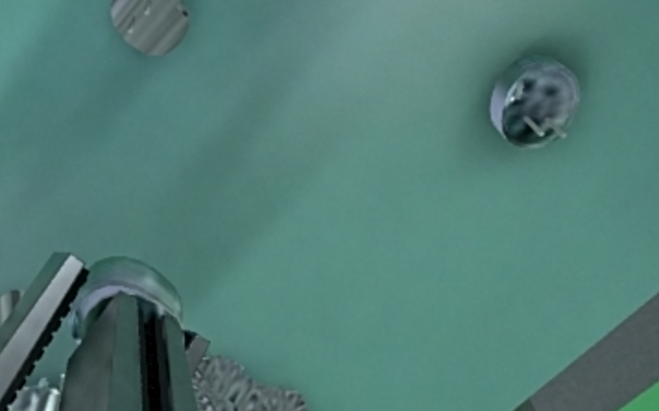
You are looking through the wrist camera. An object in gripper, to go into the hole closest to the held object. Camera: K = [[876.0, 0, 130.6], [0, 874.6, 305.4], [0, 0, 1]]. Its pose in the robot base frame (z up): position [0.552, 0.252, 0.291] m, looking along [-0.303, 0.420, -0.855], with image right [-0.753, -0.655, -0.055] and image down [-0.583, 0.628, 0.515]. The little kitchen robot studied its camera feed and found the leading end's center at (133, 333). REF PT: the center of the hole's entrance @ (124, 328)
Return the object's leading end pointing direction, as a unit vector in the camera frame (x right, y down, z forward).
[-0.02, -0.50, 0.87]
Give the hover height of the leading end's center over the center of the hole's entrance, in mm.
1.7
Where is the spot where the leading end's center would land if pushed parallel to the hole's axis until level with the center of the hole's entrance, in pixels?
(133, 329)
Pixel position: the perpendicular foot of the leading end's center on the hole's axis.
(124, 332)
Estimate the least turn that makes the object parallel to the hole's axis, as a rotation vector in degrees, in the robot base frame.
[-4, 2, 0]
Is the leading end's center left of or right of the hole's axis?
right
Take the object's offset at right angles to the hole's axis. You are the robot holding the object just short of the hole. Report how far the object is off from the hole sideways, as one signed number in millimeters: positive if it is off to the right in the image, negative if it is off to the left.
+2.1 mm
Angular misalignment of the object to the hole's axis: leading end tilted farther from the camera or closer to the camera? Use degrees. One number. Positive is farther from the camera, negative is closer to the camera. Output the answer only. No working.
2
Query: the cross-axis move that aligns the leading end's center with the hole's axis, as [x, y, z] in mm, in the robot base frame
[1.6, 1.3, 0.0]
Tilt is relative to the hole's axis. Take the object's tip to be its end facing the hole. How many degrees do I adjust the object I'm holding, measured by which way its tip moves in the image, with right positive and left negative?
4°
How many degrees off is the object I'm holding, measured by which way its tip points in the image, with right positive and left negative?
-4°
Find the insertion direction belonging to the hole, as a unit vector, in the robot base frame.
[0.00, 0.00, -1.00]
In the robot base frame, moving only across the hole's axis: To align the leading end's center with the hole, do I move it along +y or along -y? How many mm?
1.3 mm +y
